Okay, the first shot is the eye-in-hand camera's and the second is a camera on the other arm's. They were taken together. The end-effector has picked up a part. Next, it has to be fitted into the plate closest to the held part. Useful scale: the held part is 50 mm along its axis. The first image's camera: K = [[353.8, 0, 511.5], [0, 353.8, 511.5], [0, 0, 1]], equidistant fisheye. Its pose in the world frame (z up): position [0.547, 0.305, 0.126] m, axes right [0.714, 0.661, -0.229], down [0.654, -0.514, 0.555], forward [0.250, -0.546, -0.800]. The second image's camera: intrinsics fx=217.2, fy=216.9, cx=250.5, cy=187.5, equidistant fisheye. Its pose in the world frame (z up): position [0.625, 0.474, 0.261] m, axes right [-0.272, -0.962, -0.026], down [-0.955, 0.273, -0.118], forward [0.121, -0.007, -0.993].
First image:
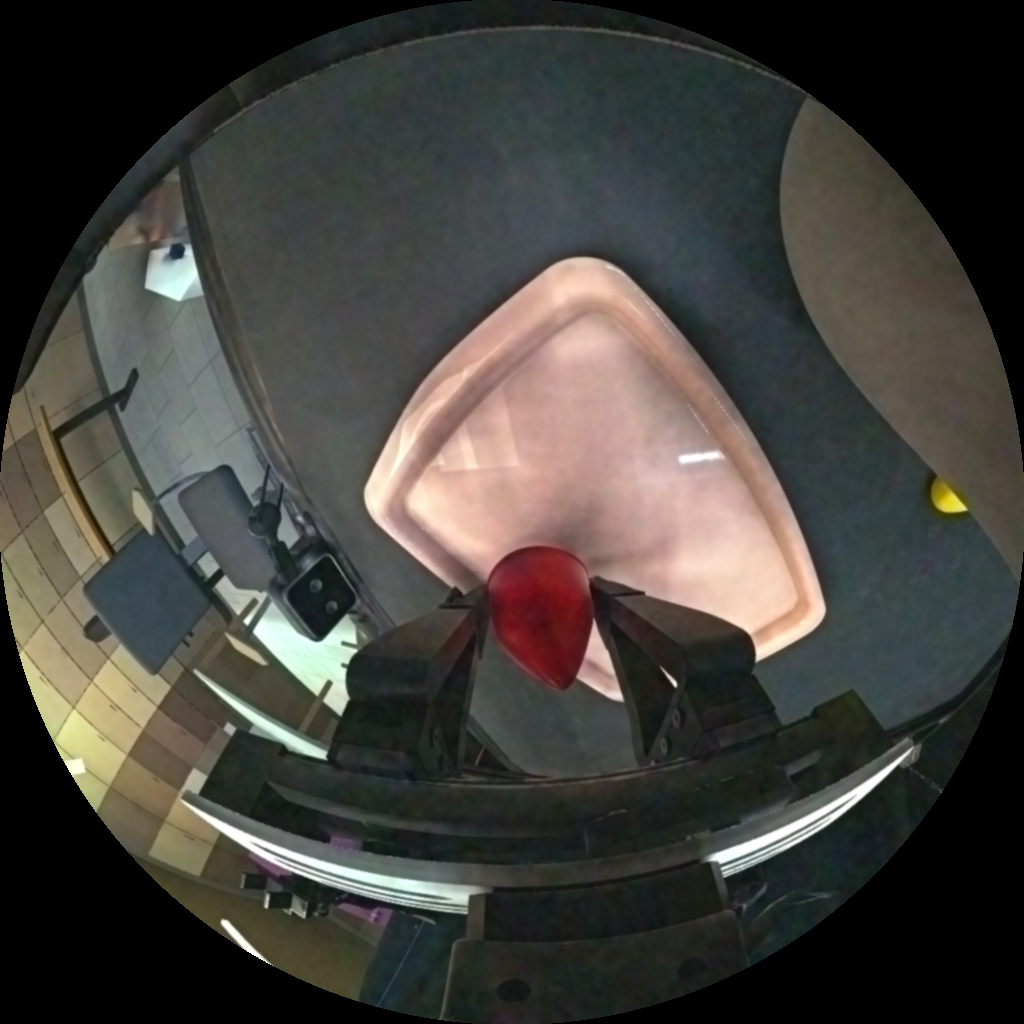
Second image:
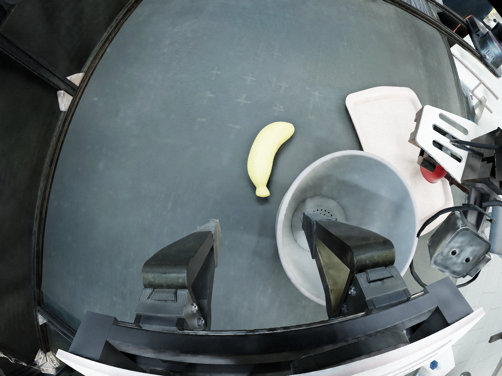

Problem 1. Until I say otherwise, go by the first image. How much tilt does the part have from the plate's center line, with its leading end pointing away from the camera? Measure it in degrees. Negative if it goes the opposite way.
0
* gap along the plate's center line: 11.8 mm
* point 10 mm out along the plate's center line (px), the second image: (414,154)
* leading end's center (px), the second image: (430,168)
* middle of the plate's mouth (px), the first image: (622,579)
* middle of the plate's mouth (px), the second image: (410,155)
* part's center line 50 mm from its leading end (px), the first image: (551,691)
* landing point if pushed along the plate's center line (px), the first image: (544,564)
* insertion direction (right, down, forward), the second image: [0.03, 0.12, 0.99]

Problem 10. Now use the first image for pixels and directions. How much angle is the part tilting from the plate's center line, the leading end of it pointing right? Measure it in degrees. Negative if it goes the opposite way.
-14

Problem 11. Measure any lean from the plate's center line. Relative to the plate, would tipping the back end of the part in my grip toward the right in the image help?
No
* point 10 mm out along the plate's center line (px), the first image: (622,596)

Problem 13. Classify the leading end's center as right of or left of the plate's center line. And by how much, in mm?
left, 34.8 mm
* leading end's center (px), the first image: (539,583)
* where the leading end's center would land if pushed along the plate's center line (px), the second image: (425,170)

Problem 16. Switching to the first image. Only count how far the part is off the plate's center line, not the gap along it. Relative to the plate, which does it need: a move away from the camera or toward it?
away

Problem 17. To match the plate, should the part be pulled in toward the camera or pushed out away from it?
Pushed out

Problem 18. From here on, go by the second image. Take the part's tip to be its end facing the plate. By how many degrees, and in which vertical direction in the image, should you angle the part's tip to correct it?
10° up

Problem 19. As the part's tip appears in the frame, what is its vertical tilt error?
Tip tilted down

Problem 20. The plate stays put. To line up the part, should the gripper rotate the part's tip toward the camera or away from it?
Rotate the tip 11° toward the camera.

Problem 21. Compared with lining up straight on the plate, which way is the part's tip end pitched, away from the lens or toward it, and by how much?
Away from the lens, 11°
